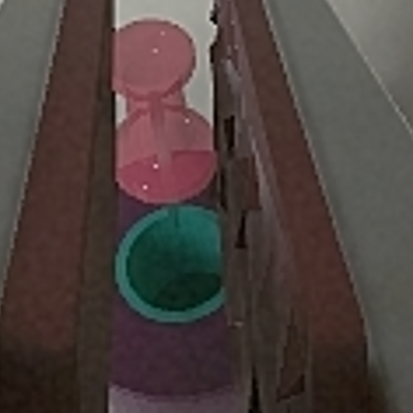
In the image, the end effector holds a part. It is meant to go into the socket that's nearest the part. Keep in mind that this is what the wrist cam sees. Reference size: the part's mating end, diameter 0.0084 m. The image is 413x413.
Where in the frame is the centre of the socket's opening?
(178, 260)
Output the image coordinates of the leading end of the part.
(176, 228)
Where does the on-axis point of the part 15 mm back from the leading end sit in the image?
(159, 124)
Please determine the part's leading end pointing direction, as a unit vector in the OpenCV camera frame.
[0.13, 0.72, 0.69]
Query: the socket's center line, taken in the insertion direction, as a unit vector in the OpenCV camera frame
[0.21, 0.71, 0.68]
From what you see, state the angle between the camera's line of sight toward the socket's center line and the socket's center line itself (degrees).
31
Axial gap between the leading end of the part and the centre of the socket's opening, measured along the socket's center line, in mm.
1 mm
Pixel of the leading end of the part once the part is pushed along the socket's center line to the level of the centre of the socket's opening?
(179, 235)
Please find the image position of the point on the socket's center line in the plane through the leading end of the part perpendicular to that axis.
(176, 253)
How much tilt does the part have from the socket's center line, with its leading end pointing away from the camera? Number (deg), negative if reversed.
+1
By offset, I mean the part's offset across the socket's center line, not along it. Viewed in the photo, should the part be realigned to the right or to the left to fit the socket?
Left
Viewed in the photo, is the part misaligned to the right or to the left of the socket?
Right
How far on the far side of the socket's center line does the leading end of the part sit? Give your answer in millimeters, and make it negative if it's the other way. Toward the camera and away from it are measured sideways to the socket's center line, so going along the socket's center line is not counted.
+2
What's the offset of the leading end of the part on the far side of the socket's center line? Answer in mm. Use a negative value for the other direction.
+2
